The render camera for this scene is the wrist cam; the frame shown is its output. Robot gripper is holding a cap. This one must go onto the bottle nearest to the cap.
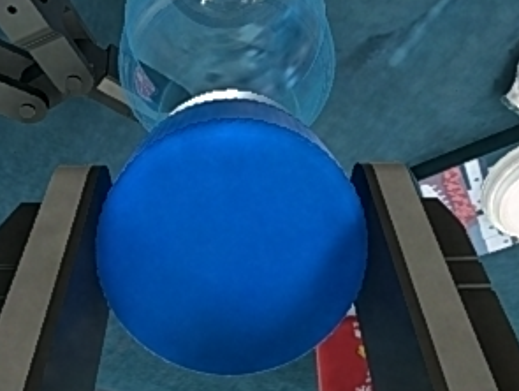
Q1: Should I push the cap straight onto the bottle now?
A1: Not yet. Tilt the cap's rear end 19° to the far side, pivoting on its leading end. Then push it straight on.
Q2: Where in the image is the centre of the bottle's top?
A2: [230, 160]
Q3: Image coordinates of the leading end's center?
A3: [231, 205]
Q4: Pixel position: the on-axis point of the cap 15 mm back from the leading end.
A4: [233, 241]
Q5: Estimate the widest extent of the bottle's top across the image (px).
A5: 159
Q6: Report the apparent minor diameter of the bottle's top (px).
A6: 131
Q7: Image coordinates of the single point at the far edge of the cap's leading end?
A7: [234, 305]
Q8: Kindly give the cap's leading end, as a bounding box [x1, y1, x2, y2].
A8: [120, 97, 339, 305]
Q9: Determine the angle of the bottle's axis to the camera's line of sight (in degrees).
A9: 35
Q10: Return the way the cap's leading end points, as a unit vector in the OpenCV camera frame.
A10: [-0.05, -0.16, 0.99]
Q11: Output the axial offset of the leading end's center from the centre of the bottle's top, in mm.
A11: 14.5
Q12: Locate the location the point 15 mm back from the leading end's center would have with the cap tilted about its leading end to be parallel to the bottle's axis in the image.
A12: [232, 267]
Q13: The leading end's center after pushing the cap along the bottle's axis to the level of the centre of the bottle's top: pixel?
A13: [230, 160]
